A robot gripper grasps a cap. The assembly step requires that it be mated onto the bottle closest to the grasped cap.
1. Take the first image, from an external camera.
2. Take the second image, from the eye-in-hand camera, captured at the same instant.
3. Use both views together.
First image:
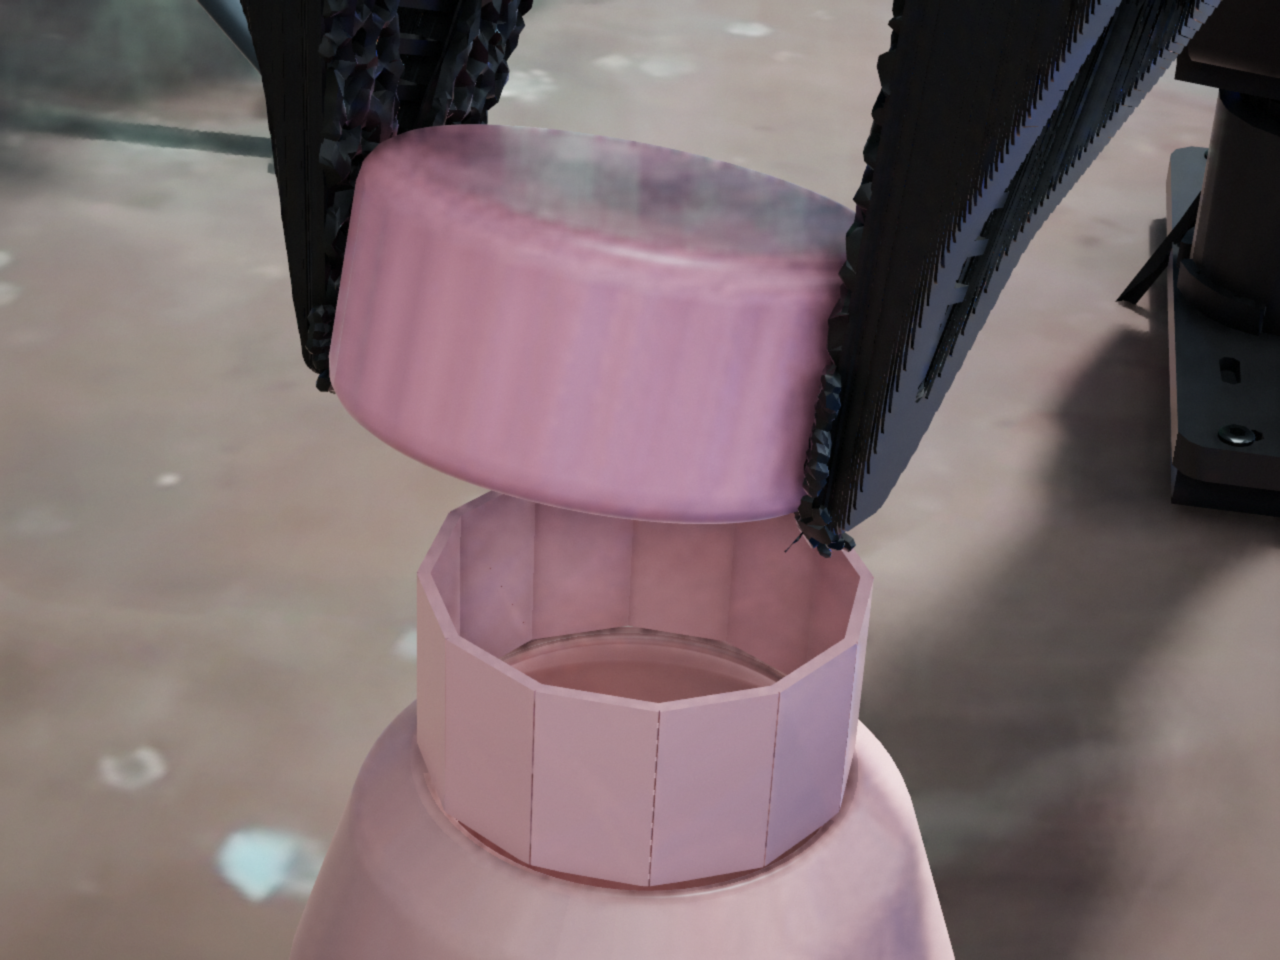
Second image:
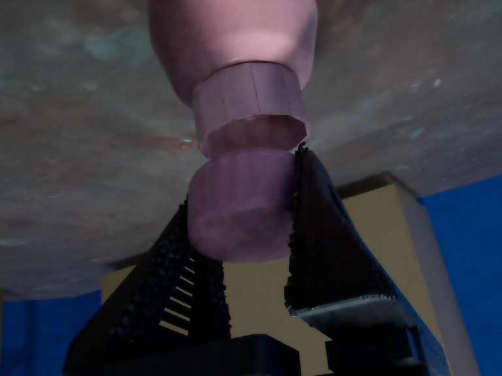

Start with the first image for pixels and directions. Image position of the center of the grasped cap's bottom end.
[588, 433]
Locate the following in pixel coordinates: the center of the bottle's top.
[646, 574]
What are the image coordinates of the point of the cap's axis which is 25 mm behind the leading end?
[634, 195]
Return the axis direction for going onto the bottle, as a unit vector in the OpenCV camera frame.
[-0.04, 0.85, 0.52]
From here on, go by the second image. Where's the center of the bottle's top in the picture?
[255, 141]
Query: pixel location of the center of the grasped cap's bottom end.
[252, 184]
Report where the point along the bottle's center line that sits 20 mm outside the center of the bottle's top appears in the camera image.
[263, 185]
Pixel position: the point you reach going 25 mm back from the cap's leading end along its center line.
[257, 238]
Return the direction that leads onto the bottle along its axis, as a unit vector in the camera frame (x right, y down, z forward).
[-0.17, -0.93, 0.31]
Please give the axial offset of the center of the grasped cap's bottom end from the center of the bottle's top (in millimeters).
16.9 mm
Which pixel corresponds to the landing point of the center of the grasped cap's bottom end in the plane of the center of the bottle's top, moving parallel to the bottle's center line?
[246, 148]
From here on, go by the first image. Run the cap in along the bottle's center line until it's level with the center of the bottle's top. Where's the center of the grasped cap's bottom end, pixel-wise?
[583, 573]
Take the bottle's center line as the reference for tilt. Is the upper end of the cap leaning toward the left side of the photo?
No
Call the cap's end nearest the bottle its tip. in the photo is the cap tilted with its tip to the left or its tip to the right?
left
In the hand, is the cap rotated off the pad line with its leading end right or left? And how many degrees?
0°
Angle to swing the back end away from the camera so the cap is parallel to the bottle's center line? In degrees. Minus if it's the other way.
-13
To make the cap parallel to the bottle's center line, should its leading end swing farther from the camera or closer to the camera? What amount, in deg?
Farther, 13°
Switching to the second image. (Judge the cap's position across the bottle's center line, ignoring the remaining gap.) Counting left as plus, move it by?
-4.2 mm
